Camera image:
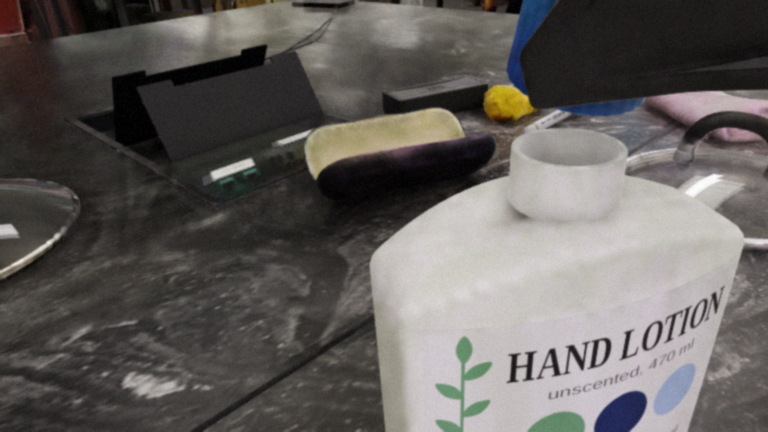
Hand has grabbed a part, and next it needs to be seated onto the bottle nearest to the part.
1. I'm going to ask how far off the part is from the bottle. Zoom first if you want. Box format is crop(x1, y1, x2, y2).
crop(450, 10, 710, 270)
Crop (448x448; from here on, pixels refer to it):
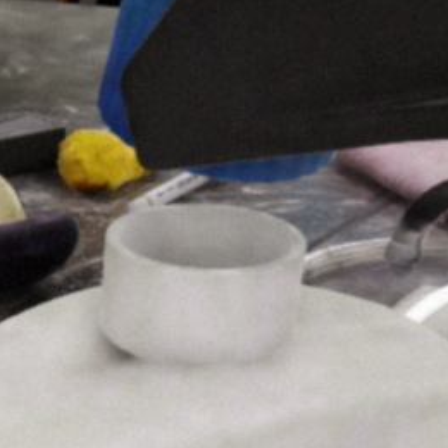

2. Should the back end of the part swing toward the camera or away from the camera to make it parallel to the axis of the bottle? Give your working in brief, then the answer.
If it were straight, the part would be seen about 75° from end-on
It's seen about 65° from end-on
Its back end leans 75 - 65 = 10° toward the camera, so its bottom points away from the camera
Answer: Away

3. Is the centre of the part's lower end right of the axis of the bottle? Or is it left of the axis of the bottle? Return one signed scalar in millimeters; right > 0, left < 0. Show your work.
Bottom at (214, 124), bottle at (203, 234)
Gap along the axis ≈ 15.7 mm
Pushed straight on, it lands at (201, 239)
Its miss has a component of 1.4 px left
Scale that way ≈ 7.71 px/mm
Offset = 1.4 / 7.71 = 0.2 mm
Answer: -0.2

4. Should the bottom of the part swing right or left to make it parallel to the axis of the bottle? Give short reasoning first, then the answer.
Bottom at (214, 124)
10 mm back along its center line: (237, 49)
If it were straight, that would be at (222, 43)
The difference has a component of 15.3 px right
At about 8.64 px/mm, that's 15.3 / 8.64 = 1.8 mm
Its back end leans asin(1.8 / 10) = 10° that way, so its bottom points left
Answer: Right
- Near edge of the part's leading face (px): (203, 180)
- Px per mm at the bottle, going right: 7.7
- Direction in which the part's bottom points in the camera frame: [-0.07, 0.76, 0.65]
